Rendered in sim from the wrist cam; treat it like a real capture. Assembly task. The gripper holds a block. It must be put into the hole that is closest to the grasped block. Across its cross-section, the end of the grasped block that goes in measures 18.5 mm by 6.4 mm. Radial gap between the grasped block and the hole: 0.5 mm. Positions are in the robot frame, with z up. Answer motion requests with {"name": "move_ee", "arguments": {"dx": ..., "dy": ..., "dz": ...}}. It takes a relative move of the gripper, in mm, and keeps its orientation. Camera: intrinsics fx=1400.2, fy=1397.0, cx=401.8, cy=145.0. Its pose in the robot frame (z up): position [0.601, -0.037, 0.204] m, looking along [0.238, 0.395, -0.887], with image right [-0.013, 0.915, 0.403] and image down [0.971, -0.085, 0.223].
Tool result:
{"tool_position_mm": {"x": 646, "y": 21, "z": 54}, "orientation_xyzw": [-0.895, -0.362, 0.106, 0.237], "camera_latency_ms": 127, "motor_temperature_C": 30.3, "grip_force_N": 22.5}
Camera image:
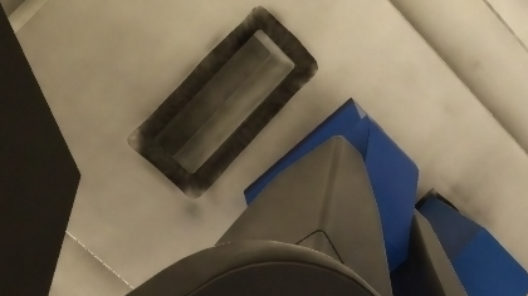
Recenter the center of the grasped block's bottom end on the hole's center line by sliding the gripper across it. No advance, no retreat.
{"name": "move_ee", "arguments": {"dx": -7, "dy": -10, "dz": 0}}

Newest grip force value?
22.5 N
